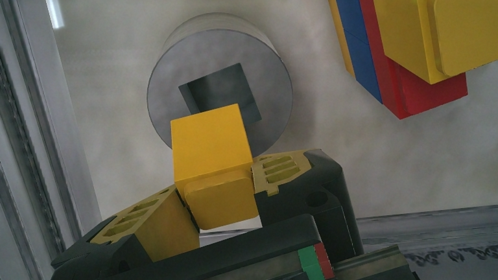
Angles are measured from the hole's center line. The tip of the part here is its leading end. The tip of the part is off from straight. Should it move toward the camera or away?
away
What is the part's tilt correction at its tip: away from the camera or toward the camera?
The tip needs 15° away from the camera.
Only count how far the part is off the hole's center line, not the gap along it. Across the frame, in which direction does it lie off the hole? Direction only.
left
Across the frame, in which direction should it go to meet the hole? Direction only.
right
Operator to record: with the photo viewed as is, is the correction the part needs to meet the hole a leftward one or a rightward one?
Rightward
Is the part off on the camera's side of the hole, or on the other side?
the other side
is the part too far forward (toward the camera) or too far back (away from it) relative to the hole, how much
too far back, 11.8 mm
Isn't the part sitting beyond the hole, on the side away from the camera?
Yes
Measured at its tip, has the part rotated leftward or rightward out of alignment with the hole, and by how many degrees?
Leftward, 5°
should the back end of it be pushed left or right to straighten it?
left
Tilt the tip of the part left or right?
Right
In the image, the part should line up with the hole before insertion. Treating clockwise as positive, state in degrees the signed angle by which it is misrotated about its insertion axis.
+8°
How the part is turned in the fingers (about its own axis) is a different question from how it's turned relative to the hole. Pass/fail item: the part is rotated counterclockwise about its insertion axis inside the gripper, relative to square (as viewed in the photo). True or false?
False
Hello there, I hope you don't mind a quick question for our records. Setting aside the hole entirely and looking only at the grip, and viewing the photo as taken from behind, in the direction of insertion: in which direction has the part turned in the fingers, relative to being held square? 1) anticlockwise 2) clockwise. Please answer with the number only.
2
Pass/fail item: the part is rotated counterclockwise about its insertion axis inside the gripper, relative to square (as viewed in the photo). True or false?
False
